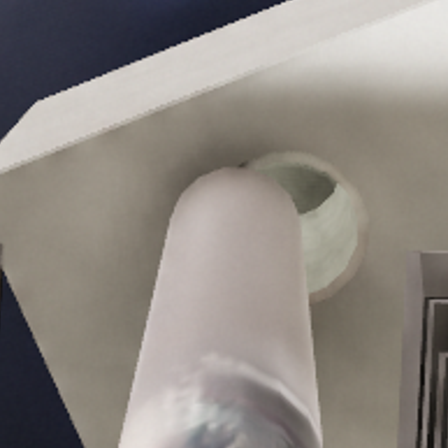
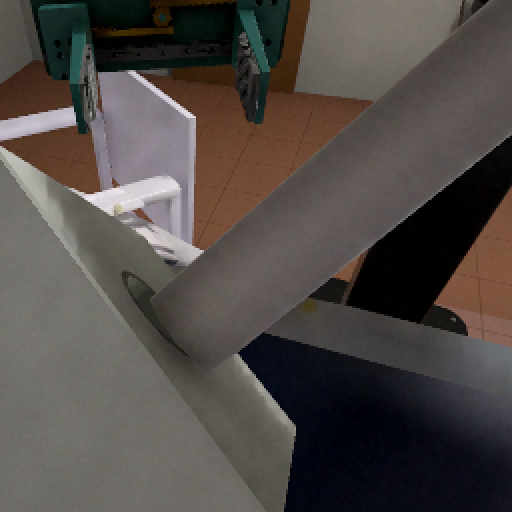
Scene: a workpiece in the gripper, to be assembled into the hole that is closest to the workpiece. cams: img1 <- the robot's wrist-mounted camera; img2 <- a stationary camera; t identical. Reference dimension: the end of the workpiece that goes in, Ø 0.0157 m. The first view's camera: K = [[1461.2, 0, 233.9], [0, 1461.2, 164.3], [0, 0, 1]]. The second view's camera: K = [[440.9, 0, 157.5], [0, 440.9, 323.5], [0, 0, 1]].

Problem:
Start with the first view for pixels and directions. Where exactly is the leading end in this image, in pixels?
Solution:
(235, 231)

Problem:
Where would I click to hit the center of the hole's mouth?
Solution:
(287, 230)

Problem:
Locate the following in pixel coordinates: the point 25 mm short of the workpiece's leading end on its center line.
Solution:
(231, 296)

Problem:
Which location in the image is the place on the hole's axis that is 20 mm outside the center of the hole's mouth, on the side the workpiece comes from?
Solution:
(288, 279)

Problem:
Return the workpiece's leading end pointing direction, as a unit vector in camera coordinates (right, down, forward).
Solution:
[0.02, -0.23, 0.97]

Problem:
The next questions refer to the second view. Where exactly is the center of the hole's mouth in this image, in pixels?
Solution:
(160, 313)

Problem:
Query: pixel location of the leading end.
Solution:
(182, 333)

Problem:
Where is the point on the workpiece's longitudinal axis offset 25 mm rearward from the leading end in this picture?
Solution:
(305, 231)

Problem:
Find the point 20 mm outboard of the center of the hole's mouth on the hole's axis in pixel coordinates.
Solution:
(250, 236)

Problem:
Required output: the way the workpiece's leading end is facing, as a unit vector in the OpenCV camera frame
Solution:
[-0.74, 0.63, 0.22]

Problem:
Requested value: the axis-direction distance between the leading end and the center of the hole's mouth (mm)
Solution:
1.4

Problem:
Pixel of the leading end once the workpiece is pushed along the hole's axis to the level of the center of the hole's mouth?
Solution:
(176, 339)

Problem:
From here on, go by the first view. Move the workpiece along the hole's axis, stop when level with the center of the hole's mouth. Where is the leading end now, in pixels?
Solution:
(235, 227)

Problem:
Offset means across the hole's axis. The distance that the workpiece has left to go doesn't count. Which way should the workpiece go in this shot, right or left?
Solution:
It should go right.

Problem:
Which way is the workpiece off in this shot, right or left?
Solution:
It's off to the left.

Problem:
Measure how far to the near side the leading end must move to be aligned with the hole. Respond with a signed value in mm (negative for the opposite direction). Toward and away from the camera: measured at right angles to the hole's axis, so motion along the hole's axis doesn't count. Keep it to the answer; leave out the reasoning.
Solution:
-0.1
